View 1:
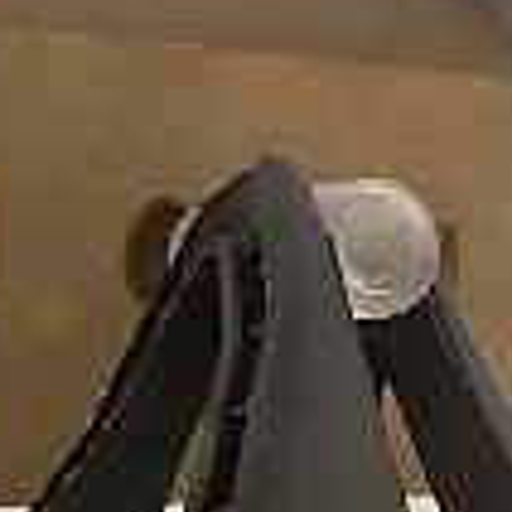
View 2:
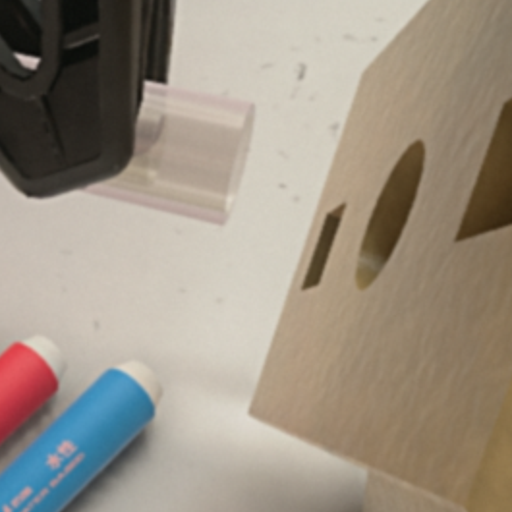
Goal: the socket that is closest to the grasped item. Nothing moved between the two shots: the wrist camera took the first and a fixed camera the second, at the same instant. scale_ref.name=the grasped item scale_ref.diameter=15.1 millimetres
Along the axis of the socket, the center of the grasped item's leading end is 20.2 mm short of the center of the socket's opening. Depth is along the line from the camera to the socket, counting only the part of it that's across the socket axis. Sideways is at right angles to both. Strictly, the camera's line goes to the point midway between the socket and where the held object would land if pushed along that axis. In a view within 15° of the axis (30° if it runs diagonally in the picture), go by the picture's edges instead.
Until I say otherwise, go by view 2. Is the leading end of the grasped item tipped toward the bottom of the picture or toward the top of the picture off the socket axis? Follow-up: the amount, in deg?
Up, 5 degrees
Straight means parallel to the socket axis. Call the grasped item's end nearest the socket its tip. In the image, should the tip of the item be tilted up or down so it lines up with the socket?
down
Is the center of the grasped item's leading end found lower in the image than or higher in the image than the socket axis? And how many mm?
Higher, 0.4 mm
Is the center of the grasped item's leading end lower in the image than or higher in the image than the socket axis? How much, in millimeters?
Higher, 0.4 mm
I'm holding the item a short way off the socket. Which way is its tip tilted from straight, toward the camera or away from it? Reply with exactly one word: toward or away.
toward
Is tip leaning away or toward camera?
toward
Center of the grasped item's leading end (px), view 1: (220, 259)
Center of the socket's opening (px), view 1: (188, 258)
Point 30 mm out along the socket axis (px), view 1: (257, 260)
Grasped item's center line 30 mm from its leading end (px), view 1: (351, 250)
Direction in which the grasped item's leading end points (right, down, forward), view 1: [-0.54, 0.05, 0.84]
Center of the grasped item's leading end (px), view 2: (239, 165)
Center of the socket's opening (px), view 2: (388, 216)
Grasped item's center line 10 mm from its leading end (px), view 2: (162, 149)
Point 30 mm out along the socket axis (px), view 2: (164, 145)
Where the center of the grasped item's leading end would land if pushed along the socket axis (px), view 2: (392, 214)
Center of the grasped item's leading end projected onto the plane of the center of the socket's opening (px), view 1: (177, 258)
